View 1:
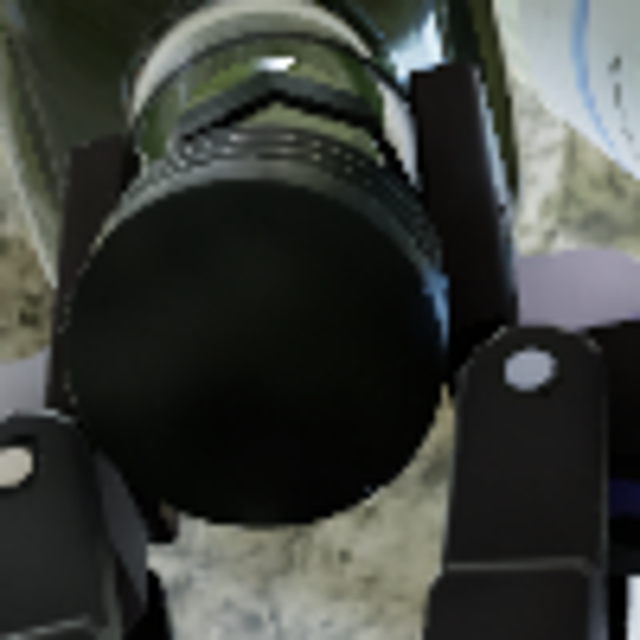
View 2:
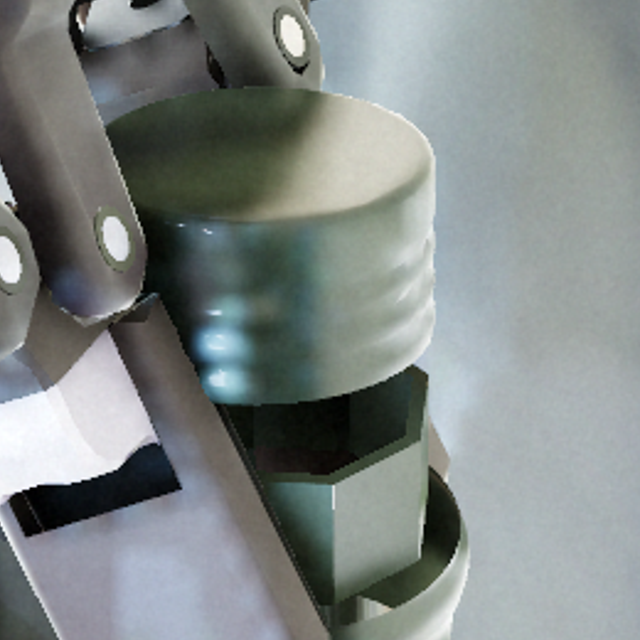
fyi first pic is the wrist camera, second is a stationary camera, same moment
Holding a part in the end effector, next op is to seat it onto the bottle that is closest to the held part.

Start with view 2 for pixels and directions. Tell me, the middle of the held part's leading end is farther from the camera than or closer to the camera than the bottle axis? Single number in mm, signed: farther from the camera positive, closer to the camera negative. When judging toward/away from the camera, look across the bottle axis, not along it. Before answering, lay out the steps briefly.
View 2: leading end at [259, 328], bottle at [290, 400]
View 1: leading end at [271, 288], bottle at [287, 227]
Let g be the gap along the axis, d the offset away from view 2's camera, and s the offset to the right in view 2
s ≈ -2.7 mm
In view 2 it looks 6.4 mm out along the axis: 0.8 g + 0.59 d = 6.4
In view 1 it looks -2.7 mm across the axis (right is positive): -0.94 d - 0.35 s = -2.7
Solving: g = 5.1 mm, d = 3.9 mm
Final answer: 3.9

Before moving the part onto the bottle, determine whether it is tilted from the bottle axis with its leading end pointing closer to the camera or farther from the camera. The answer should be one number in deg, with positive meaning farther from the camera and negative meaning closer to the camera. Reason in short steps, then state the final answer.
Leading end at [259, 328]
10 mm back along its center line: [257, 226]
If it were straight, that would be at [258, 236]
The difference has a component of 11.4 px farther from the camera
At about 6.45 px/mm, that's 11.4 / 6.45 = 1.8 mm
Its tail end leans asin(1.8 / 10) = 10° that way, so its leading end points closer to the camera
Final answer: -10
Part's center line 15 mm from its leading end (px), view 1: [253, 355]
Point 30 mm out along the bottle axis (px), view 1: [310, 319]
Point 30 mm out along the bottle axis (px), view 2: [288, 118]
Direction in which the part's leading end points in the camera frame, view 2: [0.01, 0.91, 0.42]
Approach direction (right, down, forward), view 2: [0.00, 0.82, 0.57]
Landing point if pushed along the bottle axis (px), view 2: [260, 374]
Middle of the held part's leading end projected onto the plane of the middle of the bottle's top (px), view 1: [268, 274]
